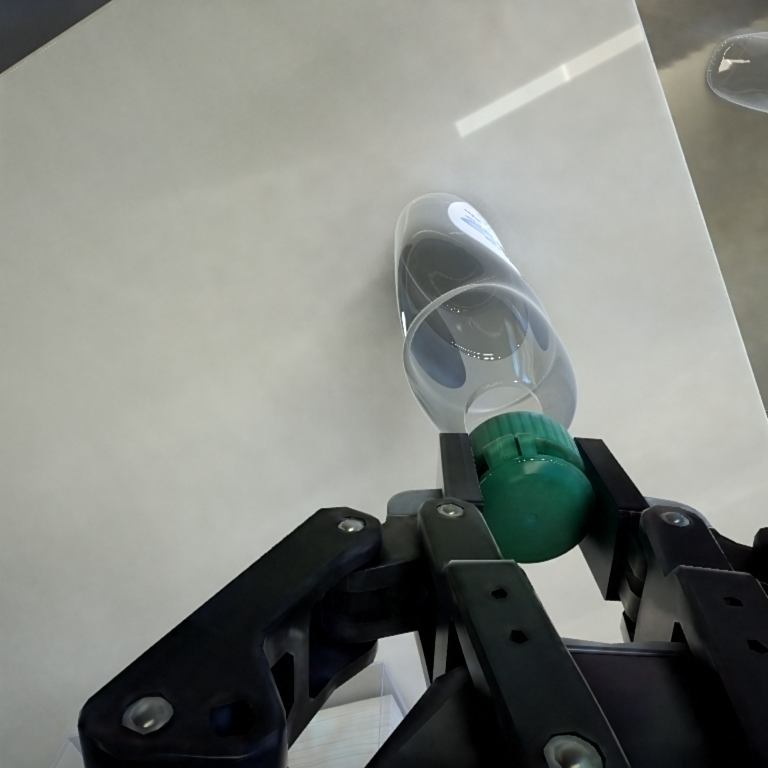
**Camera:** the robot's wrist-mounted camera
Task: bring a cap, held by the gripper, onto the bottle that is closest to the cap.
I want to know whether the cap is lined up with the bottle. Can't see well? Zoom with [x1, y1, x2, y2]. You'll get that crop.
[400, 300, 680, 580]
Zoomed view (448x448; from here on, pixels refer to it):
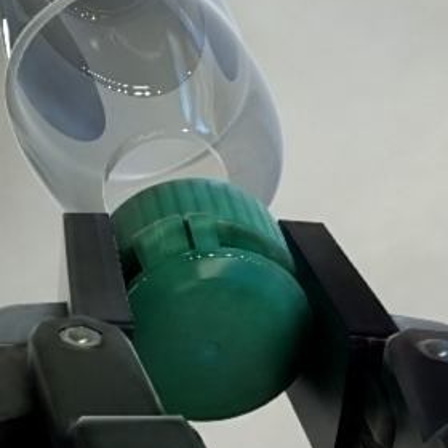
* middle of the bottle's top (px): (163, 184)
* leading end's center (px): (186, 262)
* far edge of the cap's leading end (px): (209, 337)
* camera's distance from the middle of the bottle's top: 20.5 cm
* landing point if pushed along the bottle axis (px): (154, 156)

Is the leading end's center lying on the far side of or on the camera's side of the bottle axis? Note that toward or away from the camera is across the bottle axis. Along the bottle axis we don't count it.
camera's side

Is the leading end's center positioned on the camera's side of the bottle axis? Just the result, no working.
yes

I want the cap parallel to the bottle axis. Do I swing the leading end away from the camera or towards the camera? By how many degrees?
0°

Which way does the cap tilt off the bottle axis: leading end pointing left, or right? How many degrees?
0°
